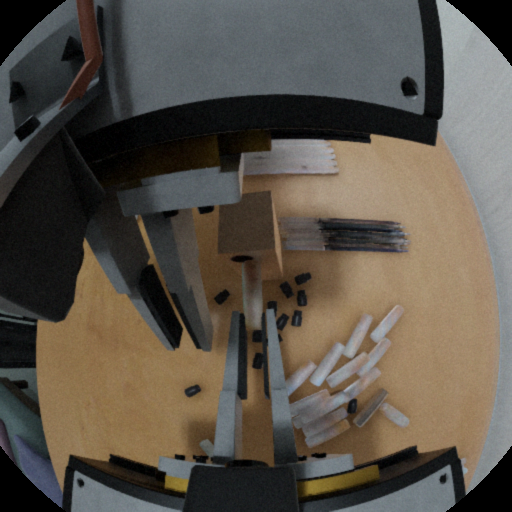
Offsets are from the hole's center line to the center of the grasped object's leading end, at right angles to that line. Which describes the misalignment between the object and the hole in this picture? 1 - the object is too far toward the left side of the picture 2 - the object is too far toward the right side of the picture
2
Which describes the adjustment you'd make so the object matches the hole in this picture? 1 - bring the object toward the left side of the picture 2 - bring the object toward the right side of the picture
1
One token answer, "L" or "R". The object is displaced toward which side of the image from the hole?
R
